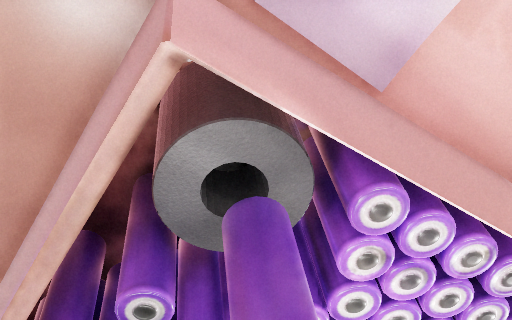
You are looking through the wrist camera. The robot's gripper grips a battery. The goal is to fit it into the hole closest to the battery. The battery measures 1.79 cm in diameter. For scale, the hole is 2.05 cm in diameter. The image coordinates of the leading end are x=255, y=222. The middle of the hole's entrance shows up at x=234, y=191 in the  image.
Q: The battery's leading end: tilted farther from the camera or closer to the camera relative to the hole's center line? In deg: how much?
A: Farther, 1°
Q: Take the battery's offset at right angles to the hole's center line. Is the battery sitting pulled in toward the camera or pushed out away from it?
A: Pulled in toward the camera, 2 mm.
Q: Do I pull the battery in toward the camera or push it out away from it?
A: Push it out away from the camera, 2 mm.
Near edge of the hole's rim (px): x=229, y=162
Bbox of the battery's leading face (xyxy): [221, 194, 288, 247]
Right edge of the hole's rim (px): x=268, y=185
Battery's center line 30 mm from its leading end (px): x=271, y=307
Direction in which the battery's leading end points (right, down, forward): [-0.12, -0.51, 0.85]
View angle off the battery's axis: 38°
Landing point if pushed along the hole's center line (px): x=248, y=183
